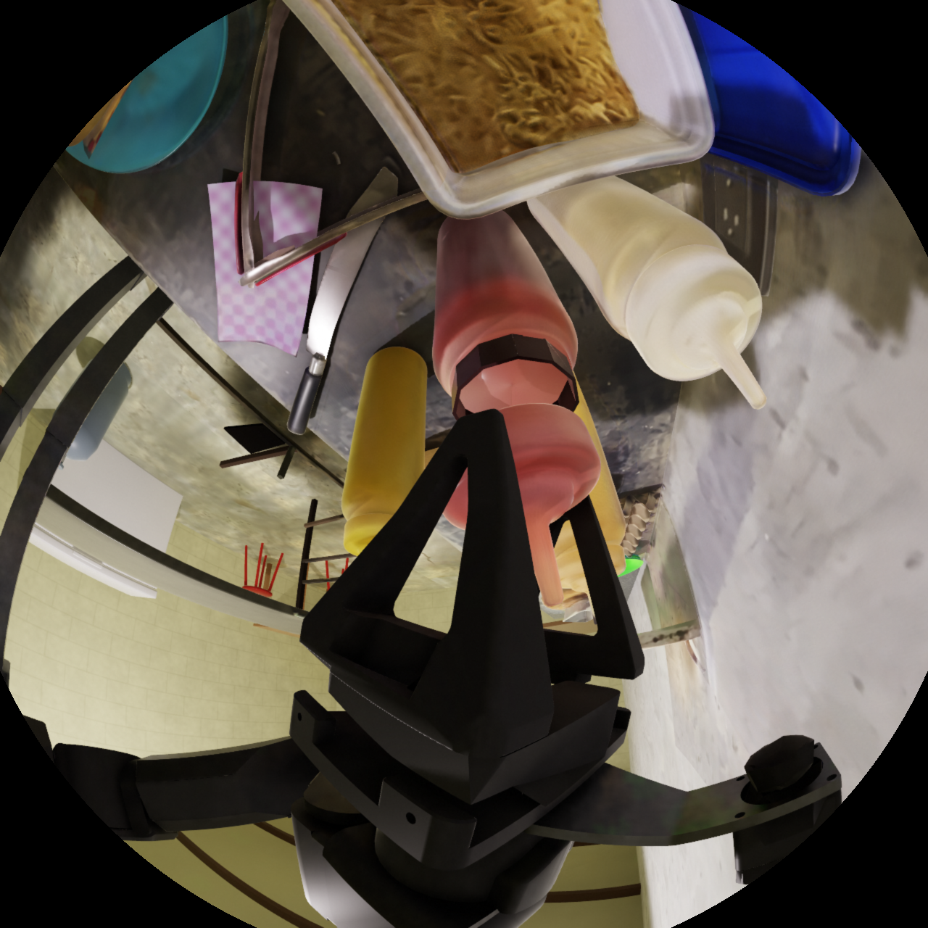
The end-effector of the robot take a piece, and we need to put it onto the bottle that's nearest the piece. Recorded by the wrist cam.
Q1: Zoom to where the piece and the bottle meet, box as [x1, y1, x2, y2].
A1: [300, 250, 710, 660]
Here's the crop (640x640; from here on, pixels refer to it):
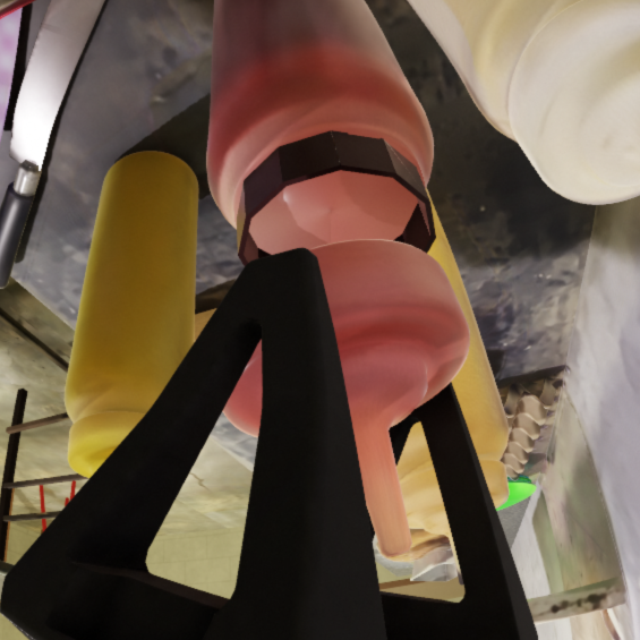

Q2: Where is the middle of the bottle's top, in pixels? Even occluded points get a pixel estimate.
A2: (339, 245)

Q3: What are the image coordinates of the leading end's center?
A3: (330, 324)

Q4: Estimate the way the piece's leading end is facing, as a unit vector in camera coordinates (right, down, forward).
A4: [-0.15, -0.78, 0.60]

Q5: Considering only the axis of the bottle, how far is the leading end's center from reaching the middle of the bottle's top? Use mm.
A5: 21.4 mm

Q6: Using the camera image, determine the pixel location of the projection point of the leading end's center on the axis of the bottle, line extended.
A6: (353, 314)

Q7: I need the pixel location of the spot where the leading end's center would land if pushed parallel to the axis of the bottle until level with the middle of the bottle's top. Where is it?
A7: (319, 255)

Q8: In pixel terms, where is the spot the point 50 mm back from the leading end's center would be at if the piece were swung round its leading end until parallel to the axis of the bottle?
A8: (359, 542)

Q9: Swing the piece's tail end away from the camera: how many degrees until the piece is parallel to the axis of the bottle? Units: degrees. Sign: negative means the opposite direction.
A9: 1

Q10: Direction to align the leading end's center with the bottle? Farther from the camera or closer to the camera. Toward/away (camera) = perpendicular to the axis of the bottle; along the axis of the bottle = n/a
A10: Closer

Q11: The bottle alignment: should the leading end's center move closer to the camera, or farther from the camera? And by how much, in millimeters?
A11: Closer, 2.3 mm

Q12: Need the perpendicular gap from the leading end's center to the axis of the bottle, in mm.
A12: 5.9 mm
